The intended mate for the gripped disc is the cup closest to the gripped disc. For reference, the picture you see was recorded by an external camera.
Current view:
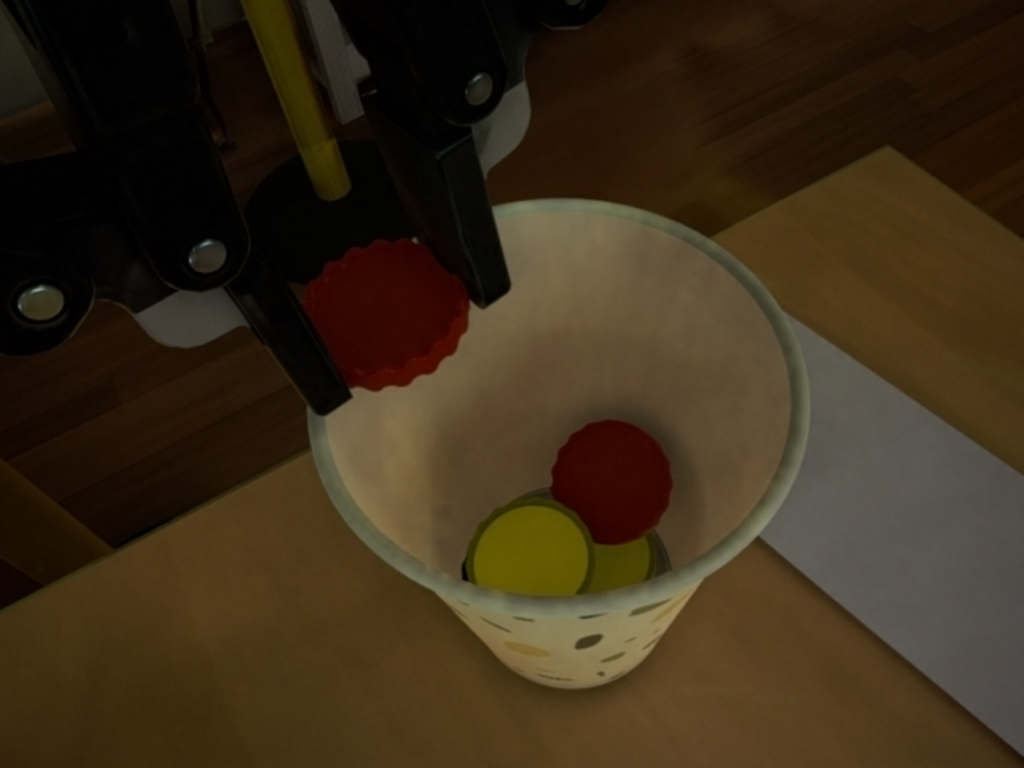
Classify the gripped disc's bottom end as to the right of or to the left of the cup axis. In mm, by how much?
left, 27.5 mm
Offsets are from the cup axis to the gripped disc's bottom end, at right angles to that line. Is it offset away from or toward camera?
Away
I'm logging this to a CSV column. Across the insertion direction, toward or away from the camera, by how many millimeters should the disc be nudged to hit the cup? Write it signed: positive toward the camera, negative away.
16.8
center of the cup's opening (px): x=552, y=369
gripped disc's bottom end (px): x=389, y=322
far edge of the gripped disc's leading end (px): x=381, y=262
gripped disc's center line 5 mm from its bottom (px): x=381, y=305
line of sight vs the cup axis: 36°
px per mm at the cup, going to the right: 5.6
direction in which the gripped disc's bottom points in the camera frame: [0.16, 0.55, 0.82]
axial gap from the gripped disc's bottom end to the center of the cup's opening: 1.4 mm
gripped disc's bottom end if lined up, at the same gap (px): x=552, y=364
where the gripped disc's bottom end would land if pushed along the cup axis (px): x=390, y=327
